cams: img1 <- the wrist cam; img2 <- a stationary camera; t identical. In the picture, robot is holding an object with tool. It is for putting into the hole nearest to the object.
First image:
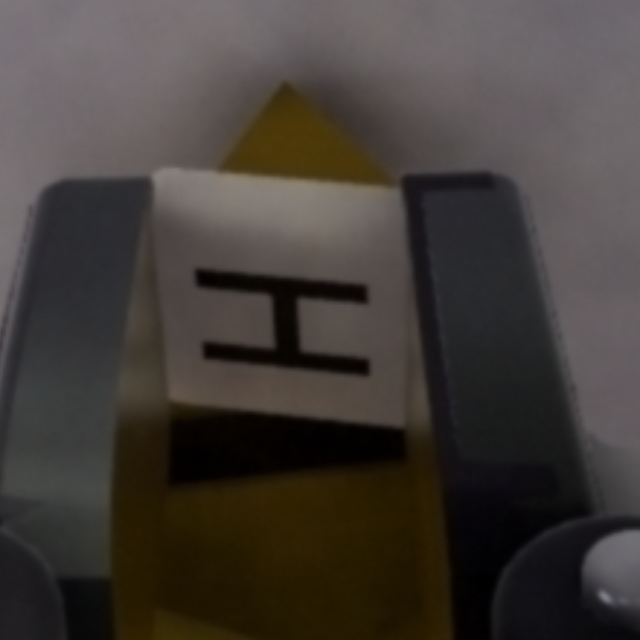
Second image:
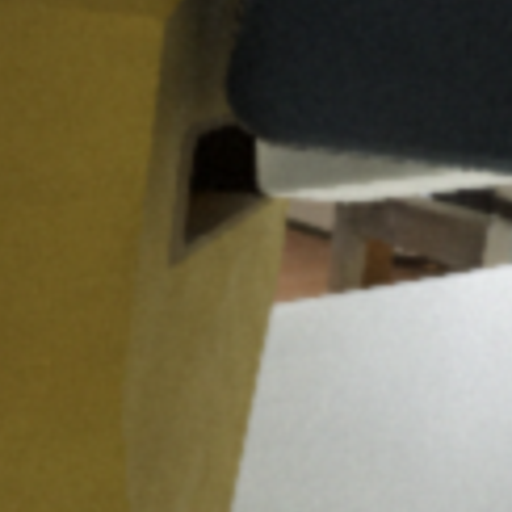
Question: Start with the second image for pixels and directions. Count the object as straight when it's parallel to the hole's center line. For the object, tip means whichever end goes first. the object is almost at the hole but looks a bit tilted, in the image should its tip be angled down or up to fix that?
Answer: its tip should be angled up.
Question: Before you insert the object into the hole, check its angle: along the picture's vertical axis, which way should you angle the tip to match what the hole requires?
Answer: Up
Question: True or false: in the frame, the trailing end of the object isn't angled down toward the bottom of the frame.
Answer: True
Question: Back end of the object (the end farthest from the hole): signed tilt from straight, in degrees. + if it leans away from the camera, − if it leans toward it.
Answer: -8°
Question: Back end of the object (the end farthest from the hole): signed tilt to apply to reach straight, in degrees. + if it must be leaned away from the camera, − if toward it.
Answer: 8°
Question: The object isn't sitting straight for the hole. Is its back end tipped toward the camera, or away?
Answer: Toward
